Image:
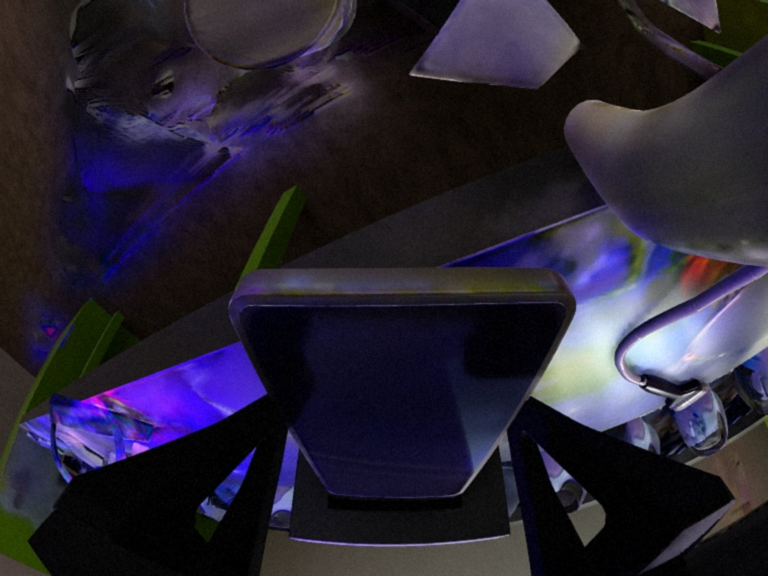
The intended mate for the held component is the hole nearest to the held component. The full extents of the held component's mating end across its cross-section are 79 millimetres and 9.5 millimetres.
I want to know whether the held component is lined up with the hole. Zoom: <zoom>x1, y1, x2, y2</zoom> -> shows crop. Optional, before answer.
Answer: <zoom>150, 216, 510, 576</zoom>
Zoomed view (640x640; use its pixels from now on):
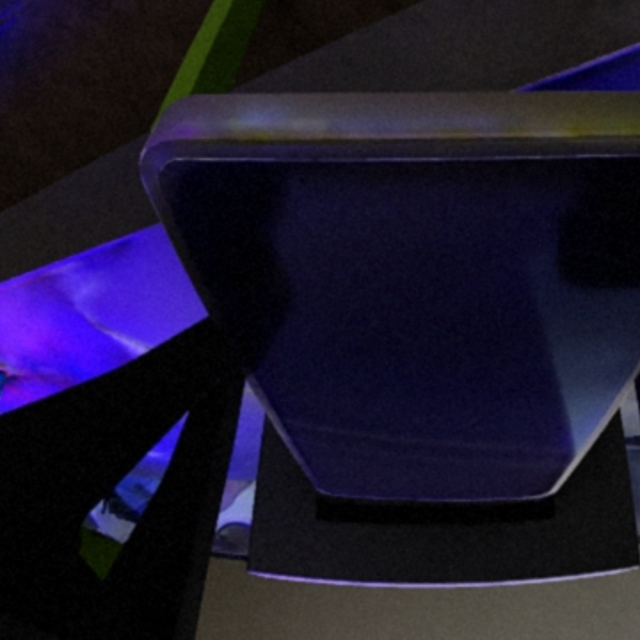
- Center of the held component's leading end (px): (435, 488)
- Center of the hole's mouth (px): (435, 509)
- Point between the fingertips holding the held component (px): (442, 341)
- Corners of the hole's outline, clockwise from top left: (317, 490), (552, 489), (555, 518), (314, 520)
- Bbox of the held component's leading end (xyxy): [330, 471, 540, 498]
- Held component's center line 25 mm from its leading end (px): (437, 468)
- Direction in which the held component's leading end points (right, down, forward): [0.01, 0.76, 0.65]
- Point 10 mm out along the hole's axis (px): (436, 504)
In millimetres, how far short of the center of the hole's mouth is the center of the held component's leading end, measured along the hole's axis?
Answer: Unclear from nearly end-on: roughly 0 to 8 mm. A side view would settle it.
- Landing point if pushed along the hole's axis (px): (435, 489)
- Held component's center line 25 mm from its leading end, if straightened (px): (437, 472)
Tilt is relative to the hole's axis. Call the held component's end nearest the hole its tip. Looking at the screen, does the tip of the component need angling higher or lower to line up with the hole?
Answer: Higher
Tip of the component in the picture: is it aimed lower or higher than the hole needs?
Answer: lower
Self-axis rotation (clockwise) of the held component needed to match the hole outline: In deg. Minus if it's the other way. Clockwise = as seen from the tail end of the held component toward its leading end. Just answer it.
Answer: -1
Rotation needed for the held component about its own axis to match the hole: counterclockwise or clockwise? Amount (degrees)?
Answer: 1° counterclockwise
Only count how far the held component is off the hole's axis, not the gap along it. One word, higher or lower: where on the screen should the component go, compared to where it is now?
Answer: lower
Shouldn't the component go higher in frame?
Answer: No
